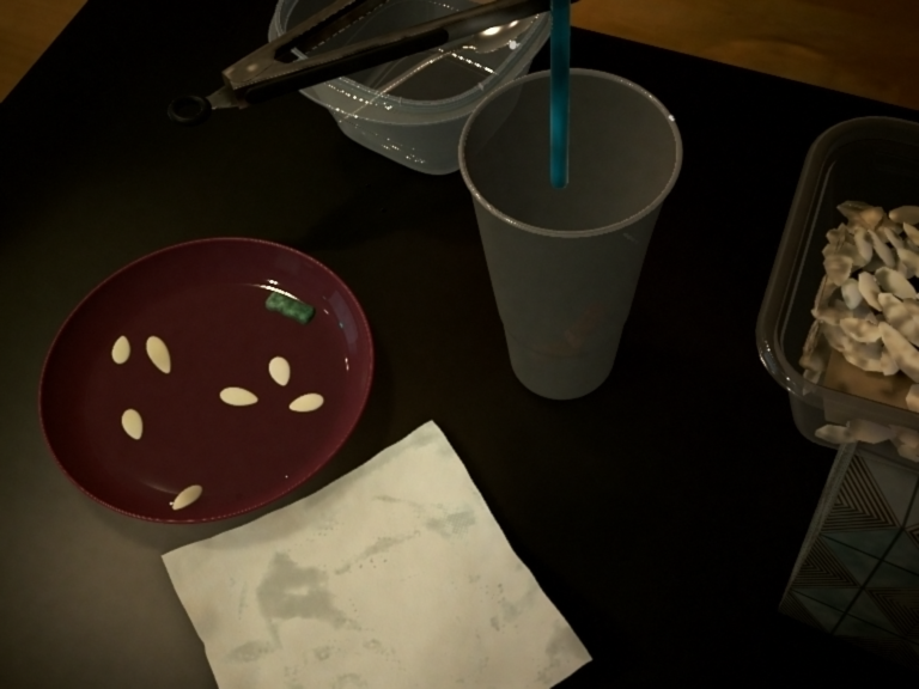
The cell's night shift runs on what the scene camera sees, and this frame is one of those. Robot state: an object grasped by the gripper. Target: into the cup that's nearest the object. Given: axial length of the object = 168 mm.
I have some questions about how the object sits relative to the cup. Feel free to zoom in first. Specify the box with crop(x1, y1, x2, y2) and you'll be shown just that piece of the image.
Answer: crop(380, 10, 770, 400)
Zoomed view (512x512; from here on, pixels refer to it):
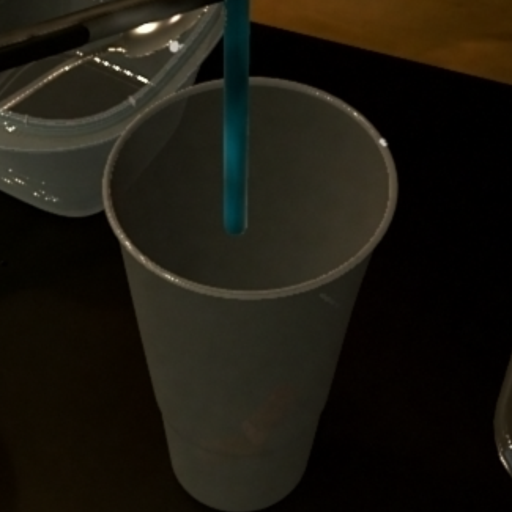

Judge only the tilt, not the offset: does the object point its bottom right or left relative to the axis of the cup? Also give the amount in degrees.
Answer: 0.6° right

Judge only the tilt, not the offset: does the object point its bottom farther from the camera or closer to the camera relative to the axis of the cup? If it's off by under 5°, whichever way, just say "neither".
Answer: neither

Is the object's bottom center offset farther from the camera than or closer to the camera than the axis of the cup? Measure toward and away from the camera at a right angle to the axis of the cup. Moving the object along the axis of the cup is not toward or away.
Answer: Closer

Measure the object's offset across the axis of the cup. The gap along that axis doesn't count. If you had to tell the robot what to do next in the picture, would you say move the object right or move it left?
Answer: I'd say move it right.

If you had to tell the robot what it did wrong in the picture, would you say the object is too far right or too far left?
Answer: I'd say it's too far left.
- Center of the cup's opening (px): (249, 180)
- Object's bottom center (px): (235, 228)
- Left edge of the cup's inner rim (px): (109, 178)
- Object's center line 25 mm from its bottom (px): (235, 175)
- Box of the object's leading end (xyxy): [224, 220, 246, 236]
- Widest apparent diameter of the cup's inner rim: 281 px
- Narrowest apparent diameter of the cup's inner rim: 208 px
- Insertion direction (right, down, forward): [0.06, 0.54, 0.84]
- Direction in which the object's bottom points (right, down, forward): [0.07, 0.55, 0.83]

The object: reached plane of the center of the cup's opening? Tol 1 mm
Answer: Yes
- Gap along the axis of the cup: 0.4 mm
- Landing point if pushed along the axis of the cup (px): (235, 229)
